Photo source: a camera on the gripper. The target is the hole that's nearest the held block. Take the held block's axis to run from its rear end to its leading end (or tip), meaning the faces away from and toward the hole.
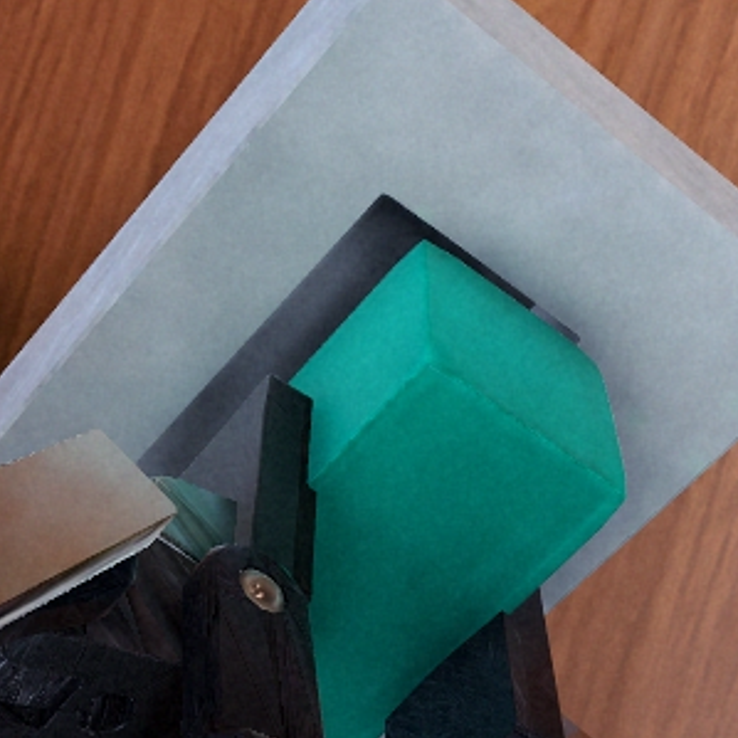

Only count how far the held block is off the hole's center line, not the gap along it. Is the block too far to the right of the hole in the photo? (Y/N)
Y
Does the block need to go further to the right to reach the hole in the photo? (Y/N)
N
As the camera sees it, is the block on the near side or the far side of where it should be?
the far side
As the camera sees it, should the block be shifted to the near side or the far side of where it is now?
the near side
